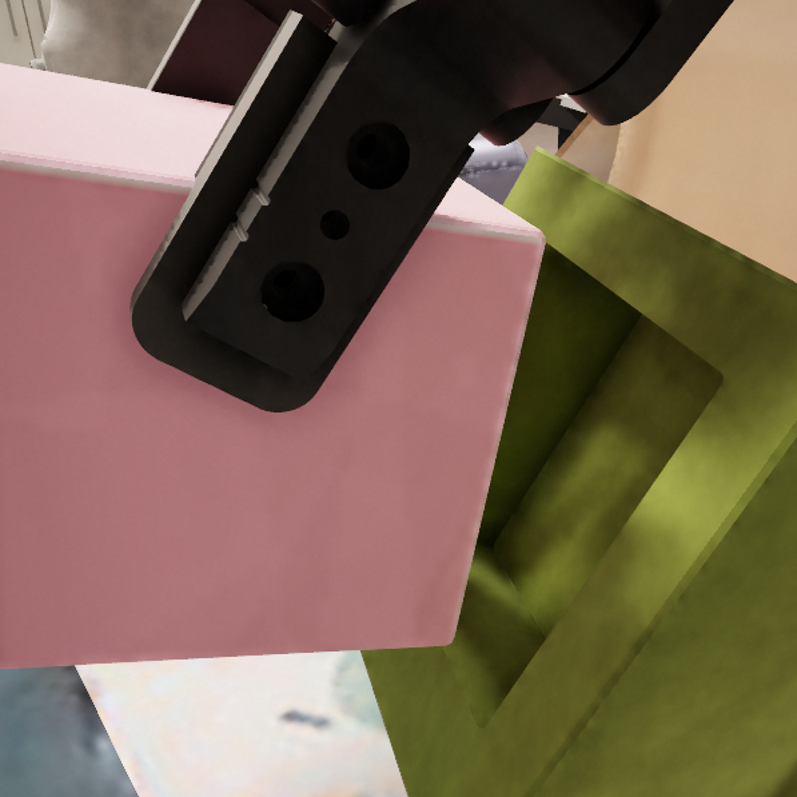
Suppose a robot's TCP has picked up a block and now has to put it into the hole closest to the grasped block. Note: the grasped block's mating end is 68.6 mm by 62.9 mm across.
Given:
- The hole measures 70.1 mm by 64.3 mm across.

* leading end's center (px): [421, 368]
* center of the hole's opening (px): [513, 455]
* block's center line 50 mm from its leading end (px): [89, 347]
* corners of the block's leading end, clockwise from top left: [392, 132], [552, 233], [455, 649], [345, 447]
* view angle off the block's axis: 70°
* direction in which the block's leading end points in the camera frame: [0.90, 0.00, 0.44]
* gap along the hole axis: 20.4 mm
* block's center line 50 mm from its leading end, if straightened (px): [116, 223]
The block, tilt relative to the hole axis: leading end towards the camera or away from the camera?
towards
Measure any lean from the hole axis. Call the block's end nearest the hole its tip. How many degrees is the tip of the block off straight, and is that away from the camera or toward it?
2°, toward the camera
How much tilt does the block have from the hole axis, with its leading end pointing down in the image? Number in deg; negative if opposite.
-20
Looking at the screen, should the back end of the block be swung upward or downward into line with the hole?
upward
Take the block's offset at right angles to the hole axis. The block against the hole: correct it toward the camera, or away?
toward the camera
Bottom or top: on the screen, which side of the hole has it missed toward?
top
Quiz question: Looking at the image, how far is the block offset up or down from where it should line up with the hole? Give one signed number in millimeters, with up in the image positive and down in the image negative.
+6.8 mm
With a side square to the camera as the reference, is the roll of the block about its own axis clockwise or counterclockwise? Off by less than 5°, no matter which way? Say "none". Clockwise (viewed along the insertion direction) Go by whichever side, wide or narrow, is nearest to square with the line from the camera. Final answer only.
clockwise
